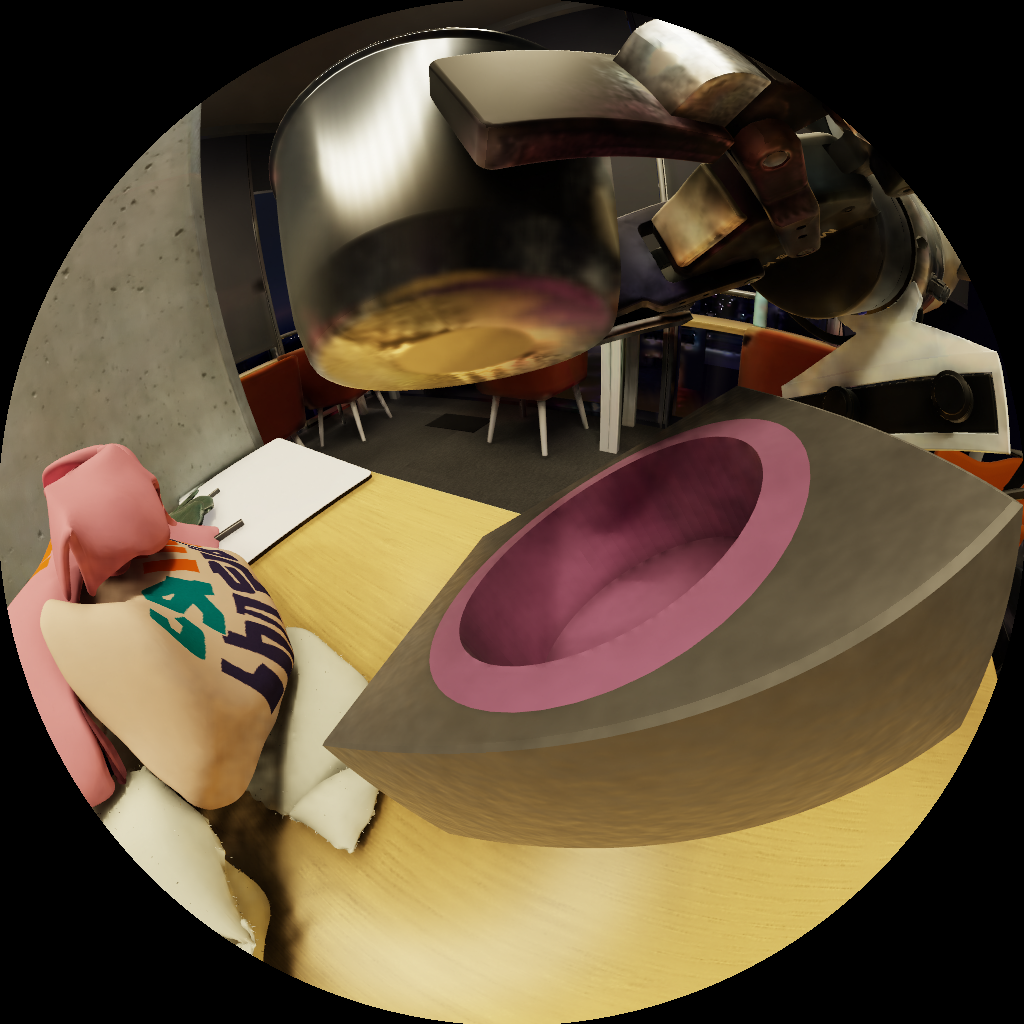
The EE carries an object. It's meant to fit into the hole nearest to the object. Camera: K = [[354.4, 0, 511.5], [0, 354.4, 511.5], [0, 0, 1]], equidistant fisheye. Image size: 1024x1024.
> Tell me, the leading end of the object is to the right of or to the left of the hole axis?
left
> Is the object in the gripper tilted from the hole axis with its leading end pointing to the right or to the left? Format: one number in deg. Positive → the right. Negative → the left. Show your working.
Leading end at [464, 354]
50 mm back along its center line: [442, 172]
If it were straight, that would be at [345, 207]
The difference has a component of 97.7 px to the right
At about 4.31 px/mm, that's 97.7 / 4.31 = 22.7 mm
Its tail end leans asin(22.7 / 50) = 27° that way, so its leading end points to the left
=> -27
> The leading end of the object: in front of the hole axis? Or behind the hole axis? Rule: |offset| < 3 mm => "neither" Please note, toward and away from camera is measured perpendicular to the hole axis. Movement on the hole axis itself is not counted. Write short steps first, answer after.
Leading end at [464, 354], hole at [596, 529]
Gap along the axis ≈ 43.7 mm
Pushed straight in, it lands at [595, 538]
Its miss has a component of 6.4 px toward the viewer
Scale that way ≈ 1.72 px/mm
Offset = 6.4 / 1.72 = 3.7 mm
=> in front
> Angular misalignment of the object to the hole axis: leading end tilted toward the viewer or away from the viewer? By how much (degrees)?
toward, 5°
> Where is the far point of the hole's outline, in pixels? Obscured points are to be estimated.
[573, 496]
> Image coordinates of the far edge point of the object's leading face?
[483, 383]
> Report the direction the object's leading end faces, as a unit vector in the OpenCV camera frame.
[0.15, 0.98, 0.15]
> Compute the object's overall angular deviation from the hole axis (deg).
27°
